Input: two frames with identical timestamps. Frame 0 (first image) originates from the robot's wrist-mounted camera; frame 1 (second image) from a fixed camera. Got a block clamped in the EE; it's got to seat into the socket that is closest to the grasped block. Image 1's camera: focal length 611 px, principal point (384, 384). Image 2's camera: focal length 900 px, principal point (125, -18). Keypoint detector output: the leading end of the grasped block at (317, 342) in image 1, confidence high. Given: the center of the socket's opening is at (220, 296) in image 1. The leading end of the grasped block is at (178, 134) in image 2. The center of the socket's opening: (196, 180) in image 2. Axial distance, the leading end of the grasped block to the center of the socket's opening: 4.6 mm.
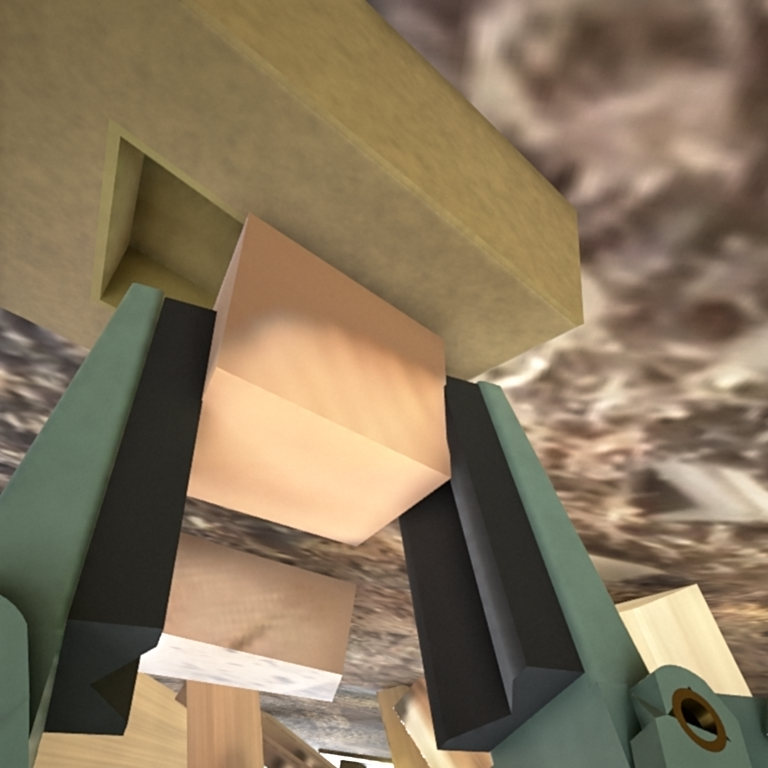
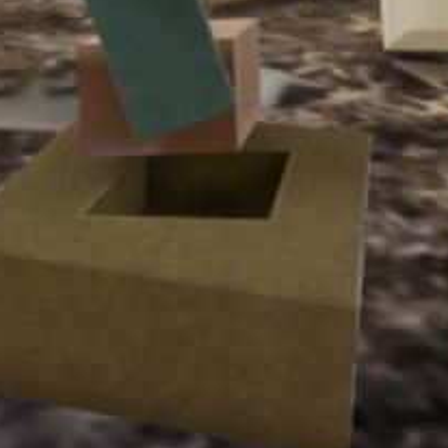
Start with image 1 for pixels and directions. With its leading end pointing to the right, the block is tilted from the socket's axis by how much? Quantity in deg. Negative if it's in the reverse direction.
-6
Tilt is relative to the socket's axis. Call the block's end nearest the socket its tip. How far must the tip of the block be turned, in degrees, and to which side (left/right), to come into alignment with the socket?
6 degrees, right
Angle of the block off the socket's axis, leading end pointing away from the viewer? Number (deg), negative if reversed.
2
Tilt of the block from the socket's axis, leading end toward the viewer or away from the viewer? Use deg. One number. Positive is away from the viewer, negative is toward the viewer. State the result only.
2
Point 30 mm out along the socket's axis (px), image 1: (162, 447)
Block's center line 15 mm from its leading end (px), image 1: (310, 416)
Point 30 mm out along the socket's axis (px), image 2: (199, 53)
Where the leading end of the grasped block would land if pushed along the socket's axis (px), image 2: (177, 151)
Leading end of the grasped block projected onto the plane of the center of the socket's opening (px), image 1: (322, 322)
